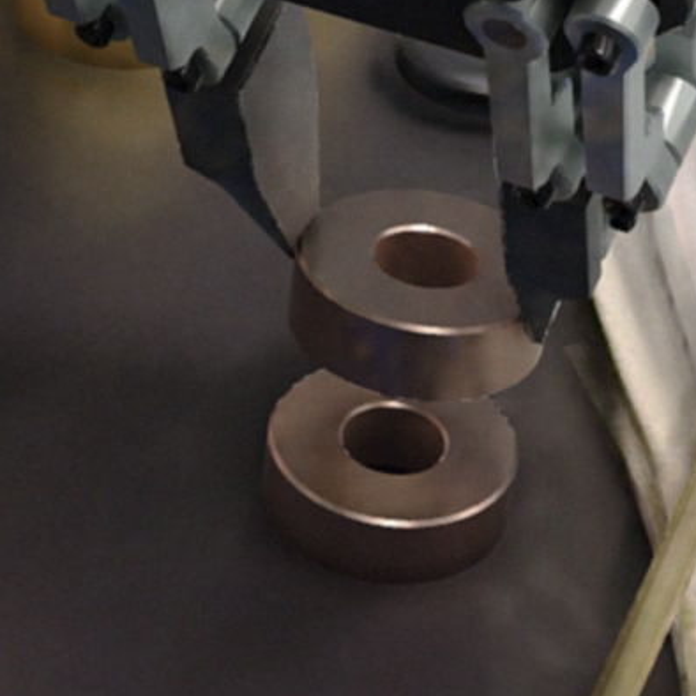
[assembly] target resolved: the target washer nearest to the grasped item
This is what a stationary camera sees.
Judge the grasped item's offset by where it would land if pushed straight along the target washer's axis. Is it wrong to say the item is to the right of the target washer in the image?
No
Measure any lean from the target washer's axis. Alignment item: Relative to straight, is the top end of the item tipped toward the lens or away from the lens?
The top end is tipped 5° away from the lens.
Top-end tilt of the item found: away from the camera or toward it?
The top end is tilted 5° away from the camera.
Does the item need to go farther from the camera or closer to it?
Closer to the camera, by 3.1 mm.
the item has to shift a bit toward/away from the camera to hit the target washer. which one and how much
toward, 3.1 mm
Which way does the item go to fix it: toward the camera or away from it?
Toward the camera, 3.1 mm.
